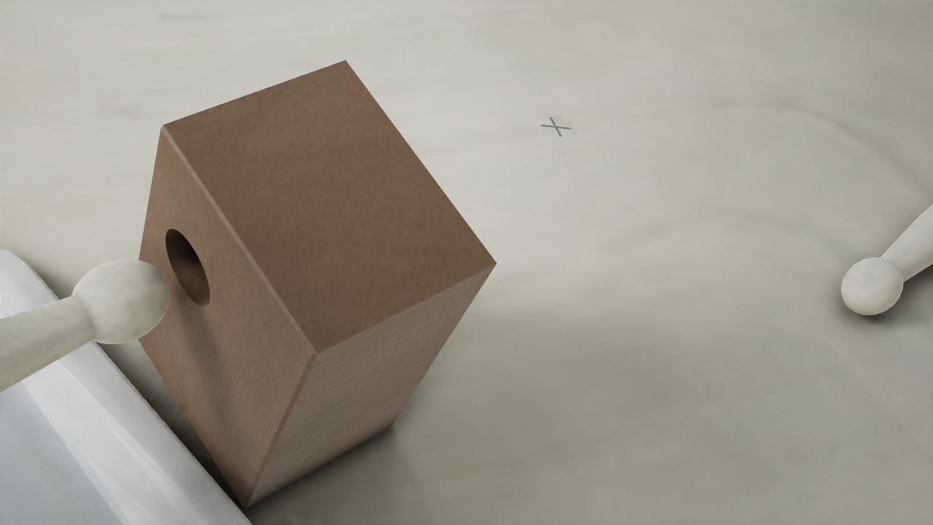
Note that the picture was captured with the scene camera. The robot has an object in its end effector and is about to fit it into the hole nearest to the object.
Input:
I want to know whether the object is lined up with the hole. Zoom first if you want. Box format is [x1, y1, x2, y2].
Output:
[0, 90, 320, 410]
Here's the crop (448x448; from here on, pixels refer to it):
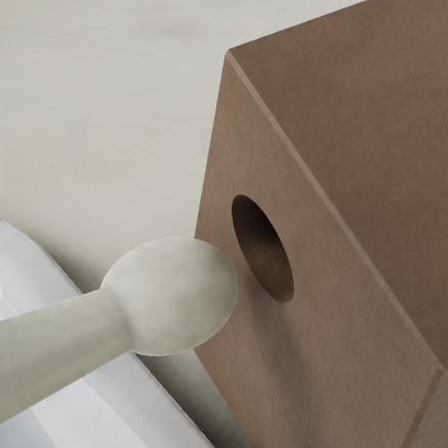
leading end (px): (231, 268)
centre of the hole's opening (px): (262, 249)
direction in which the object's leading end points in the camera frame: [0.76, -0.38, 0.53]
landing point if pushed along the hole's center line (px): (251, 259)
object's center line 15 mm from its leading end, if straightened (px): (128, 312)
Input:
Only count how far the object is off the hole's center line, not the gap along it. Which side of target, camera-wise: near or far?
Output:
Far.
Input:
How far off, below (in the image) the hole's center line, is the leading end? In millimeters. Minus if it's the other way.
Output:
+0.7
